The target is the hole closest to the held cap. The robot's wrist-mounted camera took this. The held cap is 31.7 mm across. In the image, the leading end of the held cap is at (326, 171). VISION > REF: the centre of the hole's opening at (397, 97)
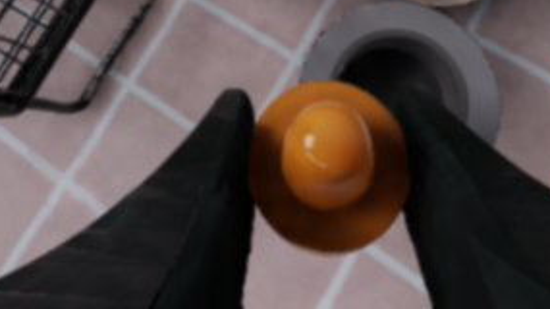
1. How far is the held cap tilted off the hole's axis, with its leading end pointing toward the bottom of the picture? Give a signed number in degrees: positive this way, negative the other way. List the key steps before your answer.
Leading end at (326, 171)
30 mm back along its center line: (327, 153)
If it were straight, that would be at (326, 185)
The difference has a component of 32.0 px toward the top of the picture
At about 6.6 px/mm, that's 32.0 / 6.6 = 4.8 mm
Its back end leans asin(4.8 / 30) = 9° that way, so its leading end points toward the bottom of the picture
Final answer: 9
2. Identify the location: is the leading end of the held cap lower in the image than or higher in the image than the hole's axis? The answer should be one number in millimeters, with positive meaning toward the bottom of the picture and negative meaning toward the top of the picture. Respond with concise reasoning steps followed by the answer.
Leading end at (326, 171), hole at (397, 97)
Gap along the axis ≈ 25.4 mm
Pushed straight in, it lands at (326, 164)
Its miss has a component of 66.6 px toward the bottom of the picture
Scale that way ≈ 4.04 px/mm
Offset = 66.6 / 4.04 = 16.5 mm
Final answer: 16.5
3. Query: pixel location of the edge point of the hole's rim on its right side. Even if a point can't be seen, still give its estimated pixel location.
(461, 97)
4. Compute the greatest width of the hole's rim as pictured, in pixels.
130
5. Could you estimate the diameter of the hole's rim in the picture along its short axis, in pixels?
122
